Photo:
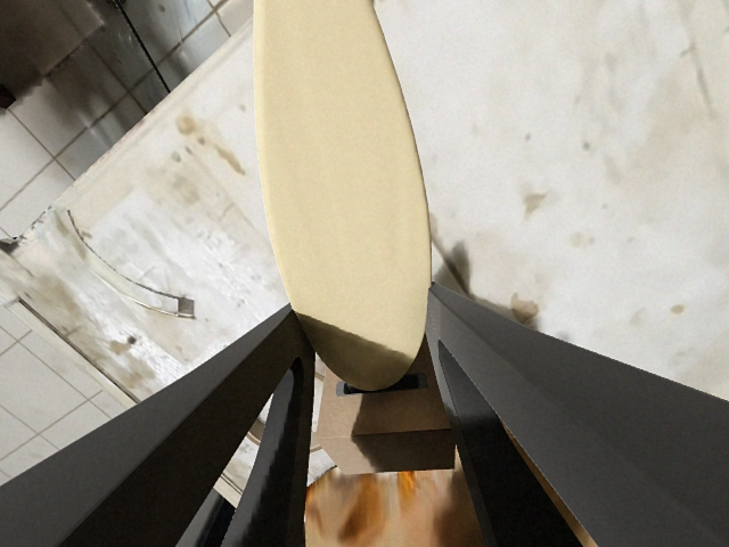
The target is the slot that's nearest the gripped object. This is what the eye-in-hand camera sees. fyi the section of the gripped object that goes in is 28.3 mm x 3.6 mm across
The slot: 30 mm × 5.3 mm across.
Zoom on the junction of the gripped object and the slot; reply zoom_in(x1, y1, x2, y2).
zoom_in(170, 70, 620, 520)
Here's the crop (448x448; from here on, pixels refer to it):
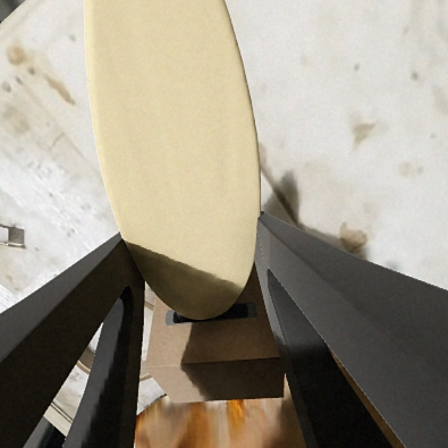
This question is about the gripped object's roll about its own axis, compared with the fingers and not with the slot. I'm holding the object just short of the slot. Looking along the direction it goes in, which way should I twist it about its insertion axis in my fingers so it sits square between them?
Clockwise
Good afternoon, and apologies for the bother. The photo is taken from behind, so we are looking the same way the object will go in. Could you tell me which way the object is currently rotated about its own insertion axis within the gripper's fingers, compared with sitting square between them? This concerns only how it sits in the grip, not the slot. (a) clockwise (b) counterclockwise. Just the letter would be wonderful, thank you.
b
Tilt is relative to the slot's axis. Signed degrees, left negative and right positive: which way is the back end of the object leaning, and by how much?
+3.7°
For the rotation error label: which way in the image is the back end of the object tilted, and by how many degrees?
Right, 3.7°
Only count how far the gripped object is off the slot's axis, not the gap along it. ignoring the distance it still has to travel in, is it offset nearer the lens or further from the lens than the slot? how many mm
nearer the lens, 3.4 mm
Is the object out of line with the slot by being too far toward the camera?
Yes
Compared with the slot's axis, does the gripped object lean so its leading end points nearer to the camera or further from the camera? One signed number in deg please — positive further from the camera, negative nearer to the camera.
6.7
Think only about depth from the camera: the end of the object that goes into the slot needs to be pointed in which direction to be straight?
Toward the camera
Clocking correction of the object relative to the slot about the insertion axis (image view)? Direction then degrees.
CW 8.8 deg
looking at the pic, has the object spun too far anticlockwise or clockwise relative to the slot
anticlockwise
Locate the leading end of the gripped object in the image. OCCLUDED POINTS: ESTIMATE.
(207, 314)
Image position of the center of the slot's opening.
(210, 313)
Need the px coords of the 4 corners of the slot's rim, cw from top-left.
(173, 310), (247, 303), (249, 316), (172, 323)
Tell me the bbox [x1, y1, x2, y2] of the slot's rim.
[172, 303, 249, 323]
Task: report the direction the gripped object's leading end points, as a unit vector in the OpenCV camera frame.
[0.11, 0.72, 0.68]
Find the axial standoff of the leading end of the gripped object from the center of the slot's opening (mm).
6.0
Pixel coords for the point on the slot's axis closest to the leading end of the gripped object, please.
(207, 305)
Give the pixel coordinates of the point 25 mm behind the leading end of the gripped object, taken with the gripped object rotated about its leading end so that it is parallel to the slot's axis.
(194, 273)
